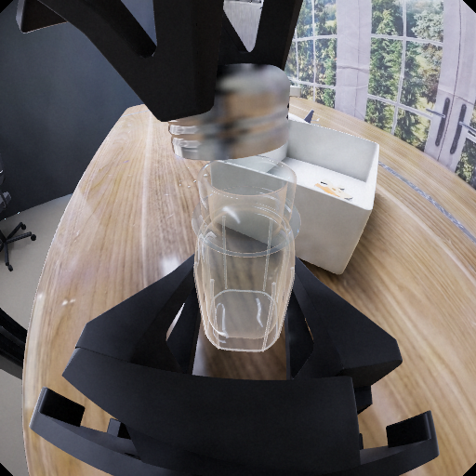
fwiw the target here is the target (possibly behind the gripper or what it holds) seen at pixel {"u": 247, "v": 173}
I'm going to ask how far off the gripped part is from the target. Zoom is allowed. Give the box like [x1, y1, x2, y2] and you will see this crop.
[90, 70, 300, 280]
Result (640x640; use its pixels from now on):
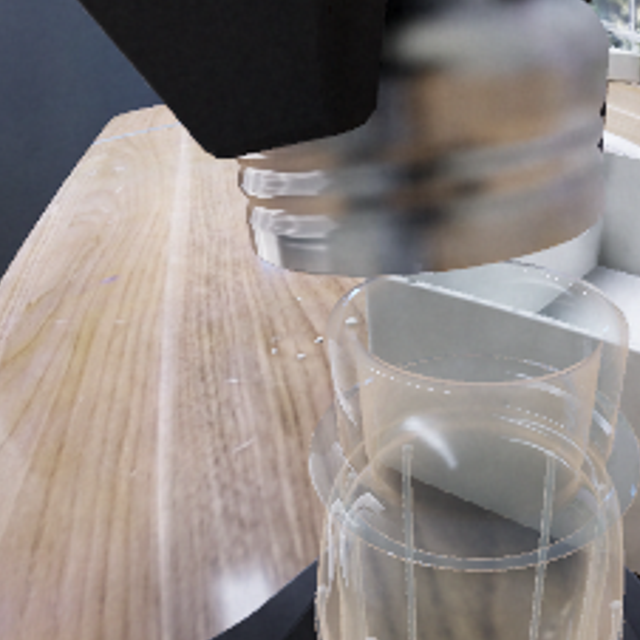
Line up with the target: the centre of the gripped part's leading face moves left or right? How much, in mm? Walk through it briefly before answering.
Bottom at (426, 208), target at (478, 314)
Gap along the axis ≈ 10.4 mm
Pushed straight on, it lands at (428, 304)
Its miss has a component of 50.1 px left
Scale that way ≈ 10.02 px/mm
Offset = 50.1 / 10.02 = 5.0 mm
Answer: right, 5.0 mm
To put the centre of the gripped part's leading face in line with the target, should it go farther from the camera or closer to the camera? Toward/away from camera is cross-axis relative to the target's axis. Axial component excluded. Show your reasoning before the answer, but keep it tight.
Bottom at (426, 208), target at (478, 314)
Gap along the axis ≈ 10.4 mm
Pushed straight on, it lands at (428, 304)
Its miss has a component of 10.1 px farther from the camera
Scale that way ≈ 4.42 px/mm
Offset = 10.1 / 4.42 = 2.3 mm
Answer: closer
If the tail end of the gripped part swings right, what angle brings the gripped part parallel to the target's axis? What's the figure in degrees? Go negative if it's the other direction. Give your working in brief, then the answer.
Bottom at (426, 208)
10 mm back along its center line: (414, 106)
If it were straight, that would be at (424, 106)
The difference has a component of 9.7 px left
At about 11.31 px/mm, that's 9.7 / 11.31 = 0.9 mm
Its tail end leans asin(0.9 / 10) = 5° that way, so its bottom points right
Answer: 5
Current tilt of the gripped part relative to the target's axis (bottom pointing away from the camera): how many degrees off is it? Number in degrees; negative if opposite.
-1
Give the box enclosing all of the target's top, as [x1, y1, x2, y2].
[326, 258, 629, 398]
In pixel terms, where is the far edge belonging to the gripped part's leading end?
(431, 166)
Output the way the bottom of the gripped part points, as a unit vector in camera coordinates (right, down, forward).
[0.09, 0.73, 0.68]
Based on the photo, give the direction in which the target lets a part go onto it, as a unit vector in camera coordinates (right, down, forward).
[0.00, 0.73, 0.69]
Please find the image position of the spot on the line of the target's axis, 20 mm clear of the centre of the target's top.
(482, 114)
